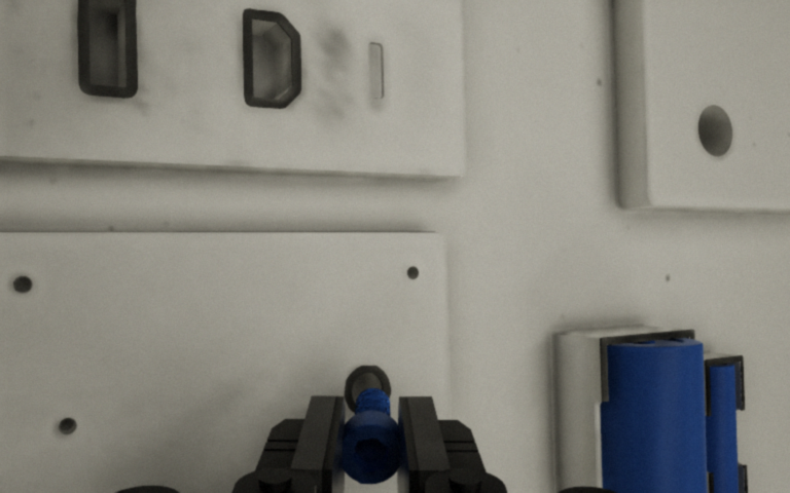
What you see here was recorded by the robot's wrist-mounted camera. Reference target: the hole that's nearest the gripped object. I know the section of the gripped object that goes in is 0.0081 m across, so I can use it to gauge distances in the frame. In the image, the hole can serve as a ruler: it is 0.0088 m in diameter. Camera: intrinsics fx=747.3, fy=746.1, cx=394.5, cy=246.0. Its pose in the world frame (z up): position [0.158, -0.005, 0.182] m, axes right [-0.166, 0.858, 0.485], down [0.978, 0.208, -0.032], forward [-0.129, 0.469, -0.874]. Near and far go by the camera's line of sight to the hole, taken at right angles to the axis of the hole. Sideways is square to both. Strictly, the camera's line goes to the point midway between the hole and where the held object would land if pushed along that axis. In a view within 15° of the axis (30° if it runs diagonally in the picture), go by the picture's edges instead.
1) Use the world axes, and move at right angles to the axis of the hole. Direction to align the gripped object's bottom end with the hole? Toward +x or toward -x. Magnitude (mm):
2.2 mm -x
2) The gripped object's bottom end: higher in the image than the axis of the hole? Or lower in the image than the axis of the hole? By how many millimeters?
2.6 mm lower
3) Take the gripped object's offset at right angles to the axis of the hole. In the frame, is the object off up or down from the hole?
down
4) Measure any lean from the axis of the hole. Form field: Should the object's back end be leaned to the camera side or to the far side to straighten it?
The back end should be leaned 23° to the far side.
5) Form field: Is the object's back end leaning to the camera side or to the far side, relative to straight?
The back end leans 23° to the camera side.
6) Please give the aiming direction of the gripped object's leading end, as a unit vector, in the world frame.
[-0.27, 0.41, -0.87]
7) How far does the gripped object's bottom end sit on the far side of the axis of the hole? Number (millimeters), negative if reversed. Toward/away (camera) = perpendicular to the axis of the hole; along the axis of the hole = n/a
-2.7
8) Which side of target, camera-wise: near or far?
Near.
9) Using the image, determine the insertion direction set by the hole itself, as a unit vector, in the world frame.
[0.00, 0.00, -1.00]
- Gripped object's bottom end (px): [372, 403]
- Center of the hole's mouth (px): [367, 390]
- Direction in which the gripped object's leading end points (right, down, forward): [-0.03, -0.15, 0.99]
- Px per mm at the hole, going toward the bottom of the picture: 4.1
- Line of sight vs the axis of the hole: 28°
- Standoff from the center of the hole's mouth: 9.3 mm
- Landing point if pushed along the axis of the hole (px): [355, 397]
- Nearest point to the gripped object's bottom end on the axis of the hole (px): [385, 395]
